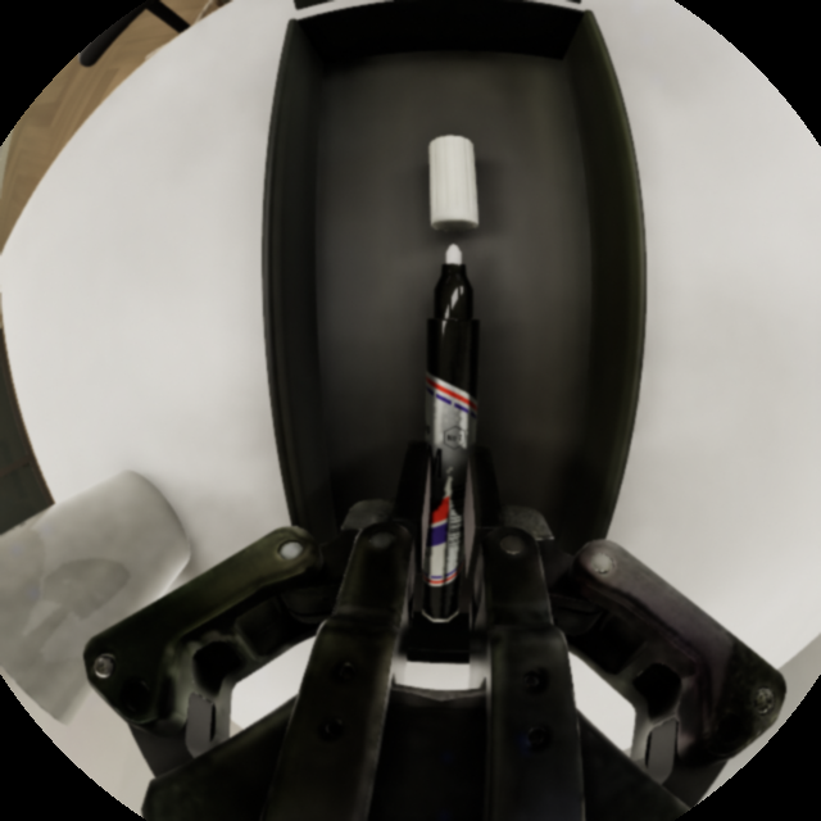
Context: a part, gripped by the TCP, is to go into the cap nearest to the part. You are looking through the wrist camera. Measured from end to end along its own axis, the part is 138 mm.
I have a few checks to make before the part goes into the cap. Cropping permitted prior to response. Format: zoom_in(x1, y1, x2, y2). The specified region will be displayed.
zoom_in(370, 180, 550, 360)
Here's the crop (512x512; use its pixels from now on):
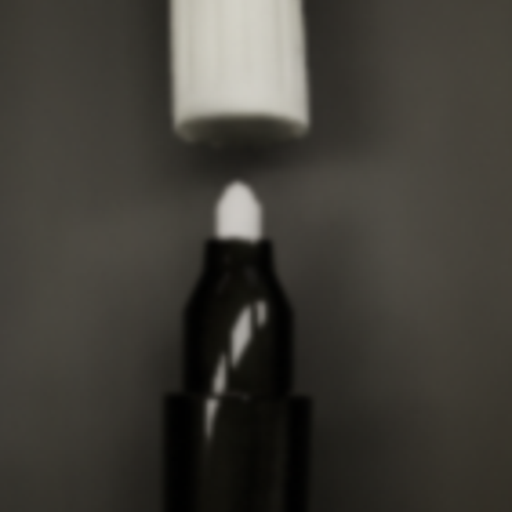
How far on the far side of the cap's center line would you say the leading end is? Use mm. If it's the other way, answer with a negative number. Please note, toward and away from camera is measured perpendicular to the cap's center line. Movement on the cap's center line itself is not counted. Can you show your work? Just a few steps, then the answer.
Leading end at (238, 182), cap at (241, 132)
Gap along the axis ≈ 6.3 mm
Pushed straight in, it lands at (236, 122)
Its miss has a component of 9.5 px closer to the camera
Scale that way ≈ 2.55 px/mm
Offset = 9.5 / 2.55 = 3.7 mm
Final answer: -3.7
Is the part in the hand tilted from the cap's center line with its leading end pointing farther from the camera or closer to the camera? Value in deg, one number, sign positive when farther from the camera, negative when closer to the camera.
-1
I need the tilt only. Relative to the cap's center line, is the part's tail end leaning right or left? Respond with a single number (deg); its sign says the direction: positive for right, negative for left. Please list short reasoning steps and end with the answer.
Leading end at (238, 182)
20 mm back along its center line: (238, 382)
If it were straight, that would be at (242, 382)
The difference has a component of 3.8 px left
At about 10.21 px/mm, that's 3.8 / 10.21 = 0.4 mm
Its tail end leans asin(0.4 / 20) = 1° that way, so its leading end points right
Final answer: -1
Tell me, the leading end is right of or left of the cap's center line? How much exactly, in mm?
0.5 mm left
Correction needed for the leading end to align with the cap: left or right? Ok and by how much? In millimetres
0.5 mm right
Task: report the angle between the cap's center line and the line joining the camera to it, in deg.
75
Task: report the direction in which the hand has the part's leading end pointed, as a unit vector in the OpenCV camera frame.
[-0.01, -0.95, -0.30]
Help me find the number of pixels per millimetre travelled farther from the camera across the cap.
2.5
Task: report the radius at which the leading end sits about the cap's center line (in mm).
3.7
